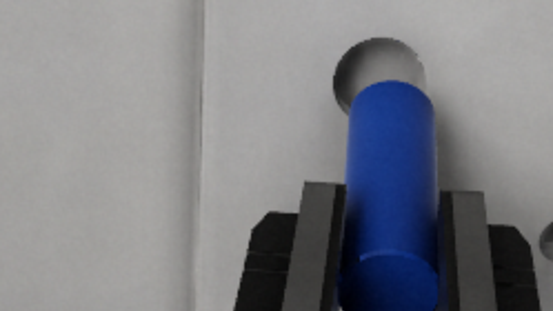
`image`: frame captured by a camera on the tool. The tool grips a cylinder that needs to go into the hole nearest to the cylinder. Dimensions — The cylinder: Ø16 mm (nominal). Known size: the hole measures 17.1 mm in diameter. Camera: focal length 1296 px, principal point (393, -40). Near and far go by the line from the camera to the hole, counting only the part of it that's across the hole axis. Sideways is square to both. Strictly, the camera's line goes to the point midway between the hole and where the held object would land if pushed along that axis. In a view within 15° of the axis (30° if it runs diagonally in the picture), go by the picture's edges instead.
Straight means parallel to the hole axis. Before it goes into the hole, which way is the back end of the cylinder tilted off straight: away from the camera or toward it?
The back end is tilted 10° away from the camera.
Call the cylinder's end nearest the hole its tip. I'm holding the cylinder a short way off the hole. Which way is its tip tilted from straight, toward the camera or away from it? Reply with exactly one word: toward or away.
toward
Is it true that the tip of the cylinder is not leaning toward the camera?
No
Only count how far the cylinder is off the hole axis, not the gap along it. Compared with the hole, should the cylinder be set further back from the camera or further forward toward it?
Further forward
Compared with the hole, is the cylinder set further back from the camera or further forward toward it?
Further back
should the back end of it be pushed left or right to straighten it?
right
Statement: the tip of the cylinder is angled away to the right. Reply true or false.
true
